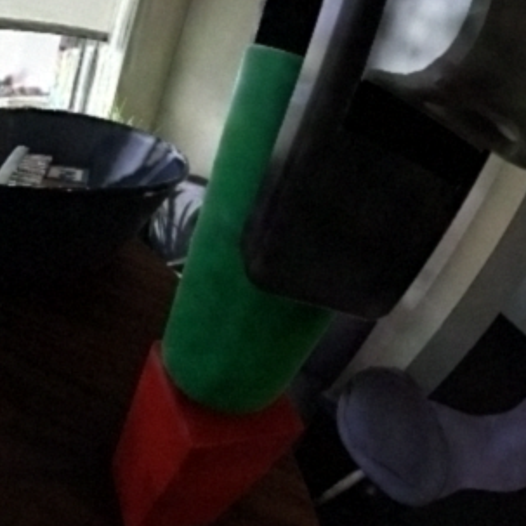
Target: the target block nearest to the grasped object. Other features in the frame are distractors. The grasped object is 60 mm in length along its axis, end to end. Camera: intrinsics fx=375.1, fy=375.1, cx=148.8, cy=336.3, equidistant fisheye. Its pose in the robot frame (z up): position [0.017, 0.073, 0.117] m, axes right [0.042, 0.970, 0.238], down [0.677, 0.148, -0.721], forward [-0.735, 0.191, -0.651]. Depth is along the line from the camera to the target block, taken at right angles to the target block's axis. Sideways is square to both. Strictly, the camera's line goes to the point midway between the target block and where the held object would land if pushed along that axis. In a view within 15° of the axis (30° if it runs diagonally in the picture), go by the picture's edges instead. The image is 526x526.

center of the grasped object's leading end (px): (225, 358)
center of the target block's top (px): (230, 384)
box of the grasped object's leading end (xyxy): [160, 312, 284, 416]
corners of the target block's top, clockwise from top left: (152, 338), (255, 338), (307, 429), (191, 449)
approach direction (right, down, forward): [-0.24, 0.72, 0.65]
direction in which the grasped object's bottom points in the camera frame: [-0.15, 0.67, 0.72]
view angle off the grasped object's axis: 44 deg
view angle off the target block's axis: 48 deg
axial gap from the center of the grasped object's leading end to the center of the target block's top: 4 mm
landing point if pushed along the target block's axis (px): (218, 370)
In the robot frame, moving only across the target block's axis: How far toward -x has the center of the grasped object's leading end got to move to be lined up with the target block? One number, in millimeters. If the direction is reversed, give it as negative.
-4
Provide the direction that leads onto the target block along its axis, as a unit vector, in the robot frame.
[0.00, 0.00, -1.00]
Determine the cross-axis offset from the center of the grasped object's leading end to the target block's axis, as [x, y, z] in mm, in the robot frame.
[3.8, 2.1, 0.0]
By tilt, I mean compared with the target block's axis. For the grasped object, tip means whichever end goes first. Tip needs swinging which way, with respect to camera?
Toward the camera.
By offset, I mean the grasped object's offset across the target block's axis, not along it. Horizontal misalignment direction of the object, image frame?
left
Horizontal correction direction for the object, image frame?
right
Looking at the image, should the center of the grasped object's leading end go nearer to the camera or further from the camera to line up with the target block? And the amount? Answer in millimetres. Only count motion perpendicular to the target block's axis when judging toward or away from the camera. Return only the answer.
2 mm nearer
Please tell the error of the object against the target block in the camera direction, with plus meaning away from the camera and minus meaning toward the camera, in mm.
+2 mm
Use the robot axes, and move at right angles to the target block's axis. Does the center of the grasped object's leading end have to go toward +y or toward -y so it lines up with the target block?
+y
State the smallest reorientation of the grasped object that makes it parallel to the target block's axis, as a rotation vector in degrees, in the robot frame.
[-5, -5, 0]
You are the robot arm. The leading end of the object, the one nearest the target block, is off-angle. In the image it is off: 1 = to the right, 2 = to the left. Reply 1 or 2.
1
